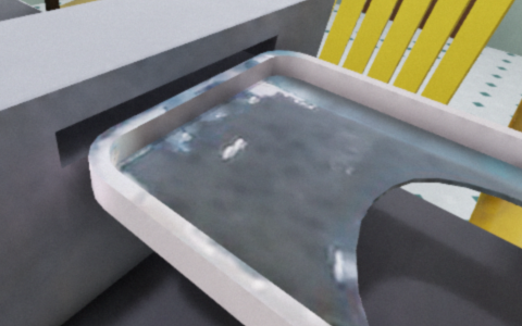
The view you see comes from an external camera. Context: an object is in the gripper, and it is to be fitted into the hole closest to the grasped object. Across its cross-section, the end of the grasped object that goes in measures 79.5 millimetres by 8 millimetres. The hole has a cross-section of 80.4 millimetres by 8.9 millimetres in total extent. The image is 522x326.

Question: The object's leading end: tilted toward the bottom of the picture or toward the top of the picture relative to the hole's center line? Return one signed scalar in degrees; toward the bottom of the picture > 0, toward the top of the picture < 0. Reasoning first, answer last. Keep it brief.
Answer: Leading end at x=196, y=98
50 mm back along its center line: x=391, y=197
If it were straight, that would be at x=391, y=197
The difference has a component of 0.5 px toward the top of the picture
At about 5.27 px/mm, that's 0.5 / 5.27 = 0.1 mm
Its rear end leans asin(0.1 / 50) = 0° that way
Final answer: 0
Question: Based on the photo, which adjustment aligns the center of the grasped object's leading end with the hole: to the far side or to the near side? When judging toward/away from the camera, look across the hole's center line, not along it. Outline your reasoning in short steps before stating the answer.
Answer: Leading end at x=196, y=98, hole at x=193, y=87
Gap along the axis ≈ 1.7 mm
Pushed straight in, it lands at x=191, y=95
Its miss has a component of 2.7 px to the far side
Scale that way ≈ 2.09 px/mm
Offset = 2.7 / 2.09 = 1.3 mm
Final answer: Near side
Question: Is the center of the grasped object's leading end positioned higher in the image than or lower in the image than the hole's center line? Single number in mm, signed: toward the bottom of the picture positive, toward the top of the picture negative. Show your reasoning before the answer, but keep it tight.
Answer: Leading end at x=196, y=98, hole at x=193, y=87
Gap along the axis ≈ 1.7 mm
Pushed straight in, it lands at x=191, y=95
Its miss has a component of 8.1 px toward the bottom of the picture
Scale that way ≈ 3.94 px/mm
Offset = 8.1 / 3.94 = 2.1 mm
Final answer: 2.1
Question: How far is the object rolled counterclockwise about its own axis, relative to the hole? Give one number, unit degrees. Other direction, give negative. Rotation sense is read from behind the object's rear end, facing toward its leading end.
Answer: 1
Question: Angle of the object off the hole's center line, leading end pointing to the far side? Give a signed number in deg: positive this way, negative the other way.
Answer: 0
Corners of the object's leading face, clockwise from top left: x=88, y=138, x=269, y=49, x=264, y=73, x=92, y=168
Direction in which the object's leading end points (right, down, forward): [-0.73, -0.49, 0.48]
